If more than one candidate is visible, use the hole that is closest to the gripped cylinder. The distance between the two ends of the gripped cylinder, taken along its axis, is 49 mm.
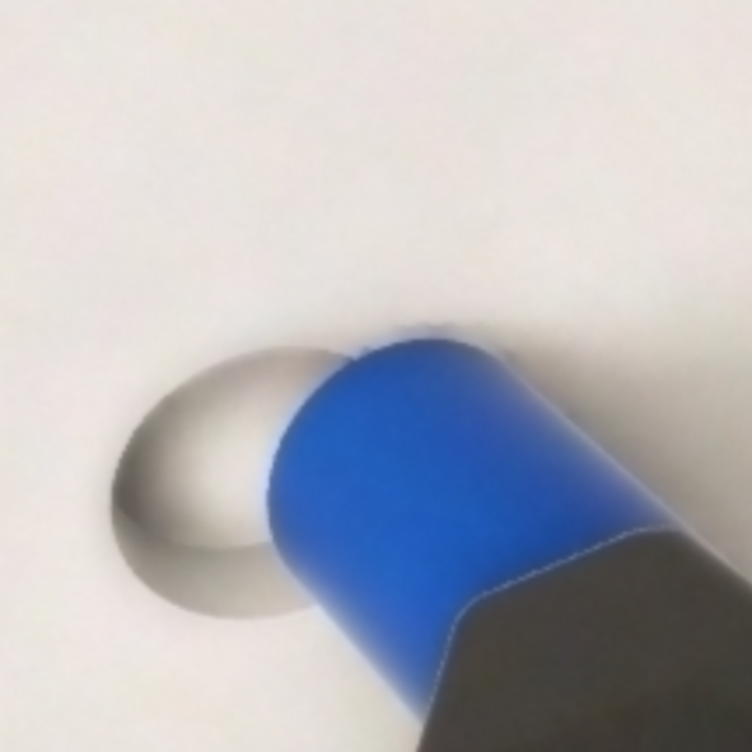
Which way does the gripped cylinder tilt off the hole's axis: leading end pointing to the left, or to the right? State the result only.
left

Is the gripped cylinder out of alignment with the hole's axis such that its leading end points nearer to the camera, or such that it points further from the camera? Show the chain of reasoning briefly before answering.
Leading end at (404,473)
10 mm back along its center line: (481,551)
If it were straight, that would be at (455,578)
The difference has a component of 11.6 px nearer to the camera
At about 15.5 px/mm, that's 11.6 / 15.5 = 0.7 mm
Its back end leans asin(0.7 / 10) = 4° that way, so its leading end points further from the camera
Final answer: further

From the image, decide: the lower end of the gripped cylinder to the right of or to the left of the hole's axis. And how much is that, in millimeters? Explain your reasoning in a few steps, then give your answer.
Leading end at (404,473), hole at (273,488)
Gap along the axis ≈ 2.4 mm
Pushed straight in, it lands at (392,449)
Its miss has a component of 125.1 px to the right
Scale that way ≈ 18.87 px/mm
Offset = 125.1 / 18.87 = 6.6 mm
Final answer: right, 6.6 mm

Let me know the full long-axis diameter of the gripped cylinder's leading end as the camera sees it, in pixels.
299 px

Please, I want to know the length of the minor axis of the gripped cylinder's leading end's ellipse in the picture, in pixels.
246 px

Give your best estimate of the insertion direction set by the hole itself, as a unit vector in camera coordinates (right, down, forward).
[-0.36, -0.47, 0.81]

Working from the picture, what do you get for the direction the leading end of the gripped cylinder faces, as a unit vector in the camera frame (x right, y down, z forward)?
[-0.49, -0.33, 0.81]
